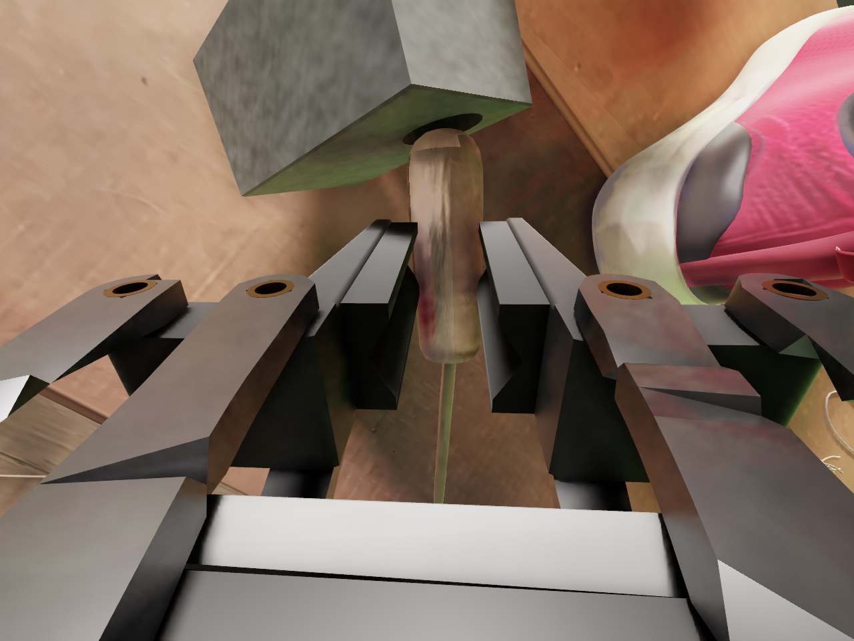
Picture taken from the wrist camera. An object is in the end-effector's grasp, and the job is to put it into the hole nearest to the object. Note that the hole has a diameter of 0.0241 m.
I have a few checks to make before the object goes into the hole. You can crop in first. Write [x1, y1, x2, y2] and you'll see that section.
[290, 50, 680, 440]
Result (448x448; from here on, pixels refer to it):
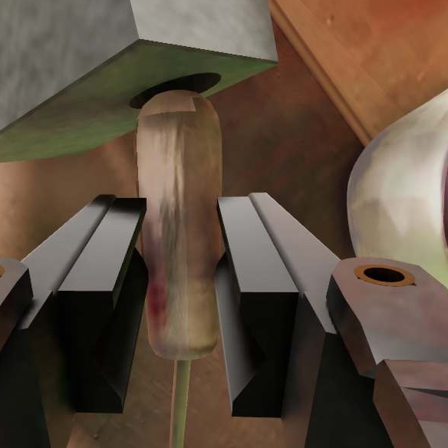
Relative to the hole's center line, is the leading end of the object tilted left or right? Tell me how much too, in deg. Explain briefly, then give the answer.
Leading end at [176, 93]
50 mm back along its center line: [182, 290]
If it were straight, that would be at [219, 285]
The difference has a component of 37.8 px left
At about 3.63 px/mm, that's 37.8 / 3.63 = 10.4 mm
Its back end leans asin(10.4 / 50) = 12° that way, so its leading end points right
Answer: right, 12 degrees
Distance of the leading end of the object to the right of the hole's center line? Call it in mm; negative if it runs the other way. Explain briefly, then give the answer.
Leading end at [176, 93], hole at [174, 92]
Gap along the axis ≈ 1.0 mm
Pushed straight in, it lands at [175, 88]
Its miss has a component of 1.4 px right
Scale that way ≈ 4.03 px/mm
Offset = 1.4 / 4.03 = 0.3 mm
Answer: 0.3
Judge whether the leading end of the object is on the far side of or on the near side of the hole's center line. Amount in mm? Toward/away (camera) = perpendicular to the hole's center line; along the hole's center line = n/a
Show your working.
Leading end at [176, 93], hole at [174, 92]
Gap along the axis ≈ 1.0 mm
Pushed straight in, it lands at [175, 88]
Its miss has a component of 3.1 px to the near side
Scale that way ≈ 0.97 px/mm
Offset = 3.1 / 0.97 = 3.2 mm
Answer: near side, 3.2 mm
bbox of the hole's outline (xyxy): [129, 72, 220, 108]
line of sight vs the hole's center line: 77 degrees
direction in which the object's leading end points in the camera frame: [-0.04, -0.97, -0.25]
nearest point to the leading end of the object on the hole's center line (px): [175, 96]
